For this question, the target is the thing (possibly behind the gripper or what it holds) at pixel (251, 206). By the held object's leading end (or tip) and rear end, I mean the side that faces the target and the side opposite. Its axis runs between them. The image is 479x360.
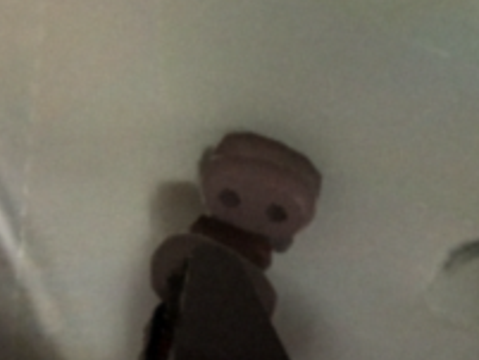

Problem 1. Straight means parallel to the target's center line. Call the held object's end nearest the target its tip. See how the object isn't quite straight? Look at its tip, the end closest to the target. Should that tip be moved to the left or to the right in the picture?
Left
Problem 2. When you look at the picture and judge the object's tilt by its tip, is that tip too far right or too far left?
The tip is too far right.
